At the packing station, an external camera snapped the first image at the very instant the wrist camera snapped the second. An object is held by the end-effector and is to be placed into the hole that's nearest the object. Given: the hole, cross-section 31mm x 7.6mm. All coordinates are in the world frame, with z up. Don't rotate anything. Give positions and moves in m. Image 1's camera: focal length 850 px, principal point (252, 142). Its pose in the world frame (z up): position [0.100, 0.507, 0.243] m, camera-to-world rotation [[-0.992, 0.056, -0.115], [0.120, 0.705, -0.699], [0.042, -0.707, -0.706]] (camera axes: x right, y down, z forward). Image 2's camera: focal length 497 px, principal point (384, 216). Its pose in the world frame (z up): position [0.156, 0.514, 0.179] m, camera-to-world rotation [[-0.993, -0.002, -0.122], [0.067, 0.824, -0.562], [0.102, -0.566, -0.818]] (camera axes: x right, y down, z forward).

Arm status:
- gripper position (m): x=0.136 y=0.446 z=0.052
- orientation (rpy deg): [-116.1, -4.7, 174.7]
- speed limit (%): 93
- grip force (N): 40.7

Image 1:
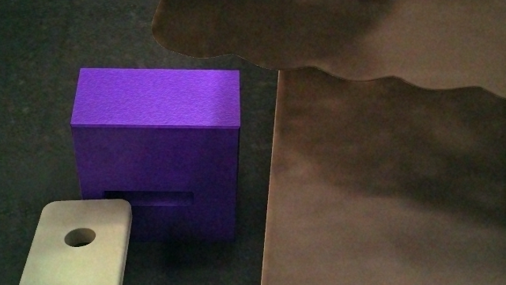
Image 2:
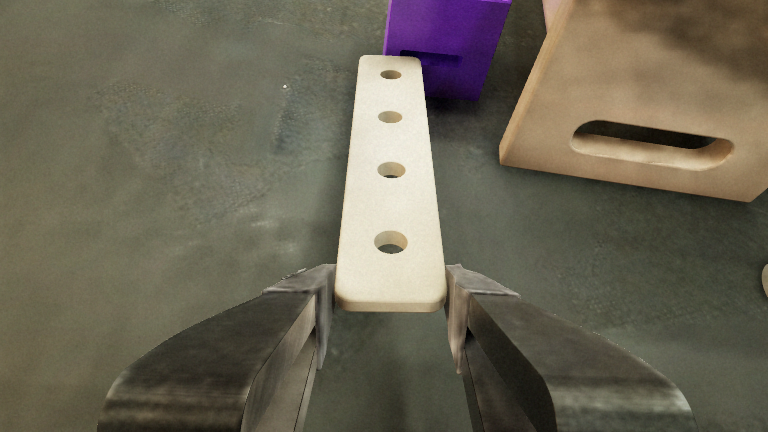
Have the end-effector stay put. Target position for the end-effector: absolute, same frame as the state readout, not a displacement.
x=0.136 y=0.446 z=0.052

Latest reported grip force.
40.7 N
